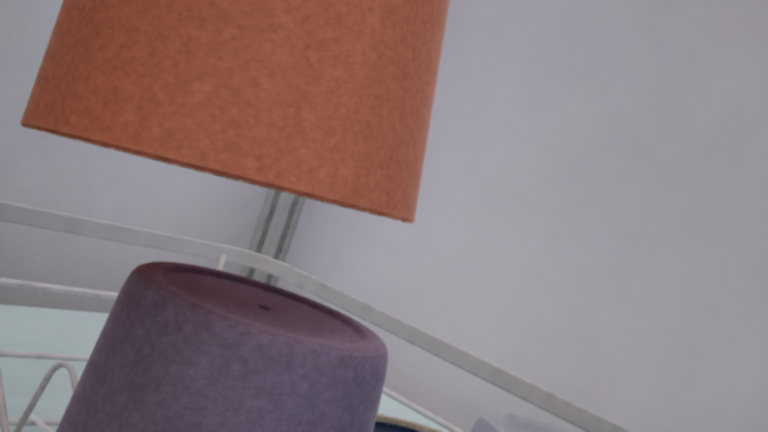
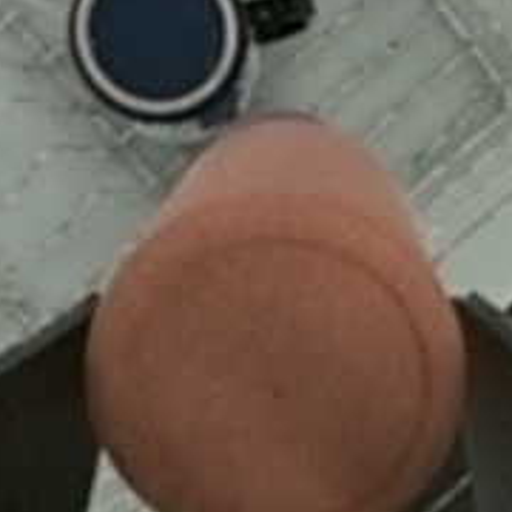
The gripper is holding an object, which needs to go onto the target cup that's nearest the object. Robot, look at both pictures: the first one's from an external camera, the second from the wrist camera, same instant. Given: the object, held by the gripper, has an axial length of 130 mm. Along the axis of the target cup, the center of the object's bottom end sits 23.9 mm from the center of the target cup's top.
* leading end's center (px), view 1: [223, 177]
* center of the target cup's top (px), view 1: [265, 303]
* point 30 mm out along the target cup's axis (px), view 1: [308, 177]
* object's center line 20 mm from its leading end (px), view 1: [245, 90]
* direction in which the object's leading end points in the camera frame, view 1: [-0.24, 0.97, 0.00]
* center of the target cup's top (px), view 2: [290, 189]
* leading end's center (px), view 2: [288, 241]
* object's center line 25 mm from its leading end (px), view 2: [286, 255]
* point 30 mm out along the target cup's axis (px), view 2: [294, 193]
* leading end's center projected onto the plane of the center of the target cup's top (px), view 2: [285, 233]
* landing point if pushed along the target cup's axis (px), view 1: [190, 278]
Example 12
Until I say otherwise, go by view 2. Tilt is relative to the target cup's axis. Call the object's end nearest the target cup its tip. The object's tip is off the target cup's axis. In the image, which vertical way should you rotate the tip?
Down
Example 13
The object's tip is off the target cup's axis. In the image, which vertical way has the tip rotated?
Up
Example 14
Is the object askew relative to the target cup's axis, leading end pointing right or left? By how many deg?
4 degrees right
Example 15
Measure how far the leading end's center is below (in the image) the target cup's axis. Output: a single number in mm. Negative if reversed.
17.6
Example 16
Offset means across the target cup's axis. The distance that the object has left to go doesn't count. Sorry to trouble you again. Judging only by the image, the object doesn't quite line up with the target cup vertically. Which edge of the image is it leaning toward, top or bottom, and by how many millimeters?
Bottom, 17.6 mm
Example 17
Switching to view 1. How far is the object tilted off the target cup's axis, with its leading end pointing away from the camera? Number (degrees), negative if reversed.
-4
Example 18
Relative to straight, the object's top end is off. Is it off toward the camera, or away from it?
away
